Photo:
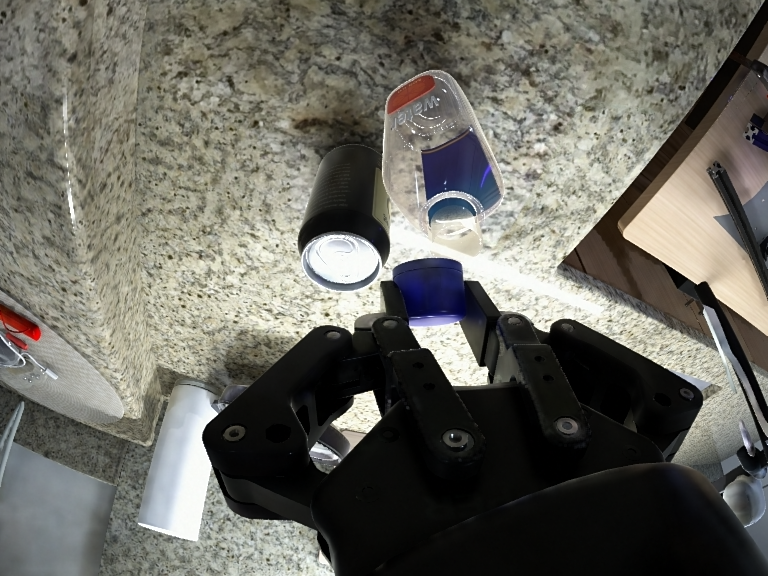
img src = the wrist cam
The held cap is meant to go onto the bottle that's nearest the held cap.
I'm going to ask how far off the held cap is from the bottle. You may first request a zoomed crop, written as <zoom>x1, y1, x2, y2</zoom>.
<zoom>360, 170, 540, 350</zoom>
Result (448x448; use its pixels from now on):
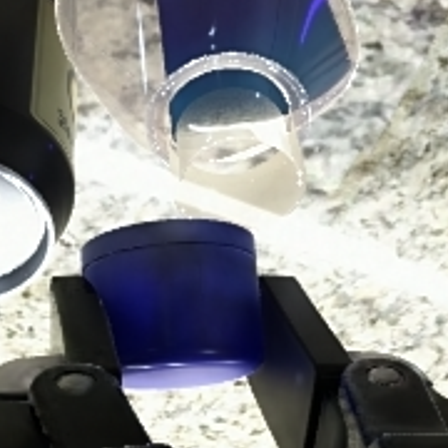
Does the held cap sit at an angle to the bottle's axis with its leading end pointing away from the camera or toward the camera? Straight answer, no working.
toward
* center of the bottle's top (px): (239, 186)
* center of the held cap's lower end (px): (167, 245)
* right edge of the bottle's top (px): (307, 177)
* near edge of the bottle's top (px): (234, 131)
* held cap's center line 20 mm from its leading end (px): (176, 358)
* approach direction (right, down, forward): [0.02, -0.73, 0.68]
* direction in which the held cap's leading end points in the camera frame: [-0.05, -0.97, 0.25]
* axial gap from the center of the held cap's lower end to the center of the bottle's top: 13.6 mm
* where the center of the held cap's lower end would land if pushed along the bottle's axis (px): (163, 194)
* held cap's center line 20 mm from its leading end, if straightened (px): (174, 333)
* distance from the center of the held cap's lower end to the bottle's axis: 14.2 mm
